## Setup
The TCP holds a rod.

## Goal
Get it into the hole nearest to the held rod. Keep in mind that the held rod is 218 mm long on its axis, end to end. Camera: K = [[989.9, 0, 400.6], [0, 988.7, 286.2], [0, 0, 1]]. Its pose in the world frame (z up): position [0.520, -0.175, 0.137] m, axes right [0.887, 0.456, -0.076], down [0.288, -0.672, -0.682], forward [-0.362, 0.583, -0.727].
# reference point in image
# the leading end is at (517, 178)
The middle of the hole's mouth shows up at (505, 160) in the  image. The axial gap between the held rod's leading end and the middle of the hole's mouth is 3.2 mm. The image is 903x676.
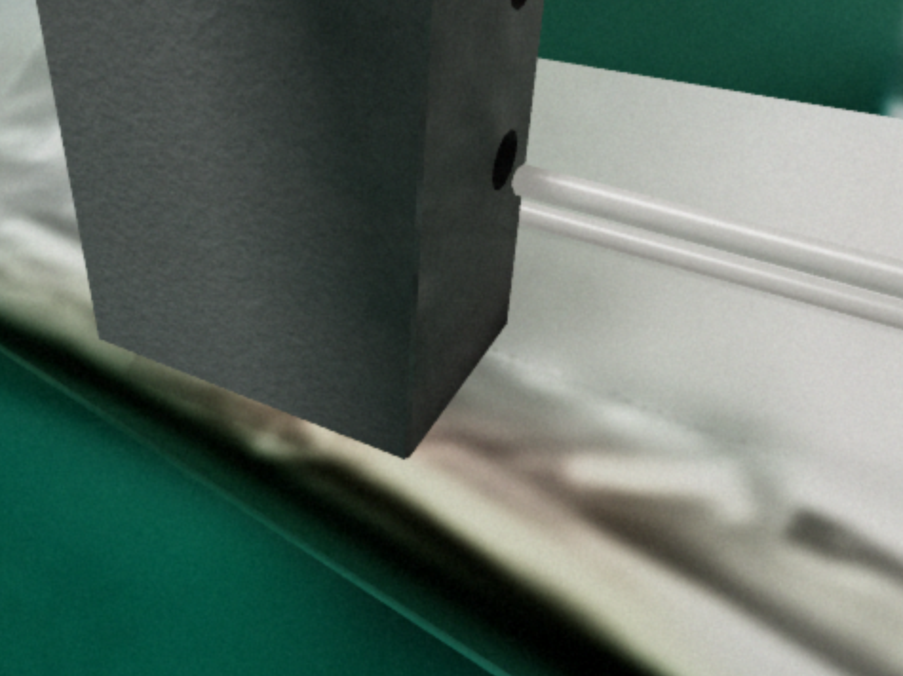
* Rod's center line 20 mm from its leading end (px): (650, 213)
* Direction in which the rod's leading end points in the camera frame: [-0.85, -0.29, 0.44]
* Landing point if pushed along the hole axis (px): (496, 173)

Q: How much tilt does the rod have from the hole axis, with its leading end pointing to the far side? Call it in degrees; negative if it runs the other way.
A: 5

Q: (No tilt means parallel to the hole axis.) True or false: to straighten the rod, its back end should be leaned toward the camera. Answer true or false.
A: false

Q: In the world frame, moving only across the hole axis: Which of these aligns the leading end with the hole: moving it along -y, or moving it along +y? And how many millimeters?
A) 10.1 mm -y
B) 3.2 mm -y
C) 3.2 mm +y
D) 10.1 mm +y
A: C

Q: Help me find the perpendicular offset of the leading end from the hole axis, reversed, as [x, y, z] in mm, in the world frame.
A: [0.0, 3.2, 0.0]

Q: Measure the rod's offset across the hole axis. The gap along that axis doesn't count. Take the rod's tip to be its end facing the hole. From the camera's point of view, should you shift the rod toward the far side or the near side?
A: The far side

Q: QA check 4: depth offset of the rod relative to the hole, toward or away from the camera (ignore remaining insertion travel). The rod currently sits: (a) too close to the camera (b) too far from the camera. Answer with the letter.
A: a

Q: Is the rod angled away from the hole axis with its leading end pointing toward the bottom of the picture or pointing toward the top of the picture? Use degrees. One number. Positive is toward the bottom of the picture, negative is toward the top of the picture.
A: 0

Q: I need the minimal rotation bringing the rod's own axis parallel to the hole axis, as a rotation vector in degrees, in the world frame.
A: [0, 3, 3]
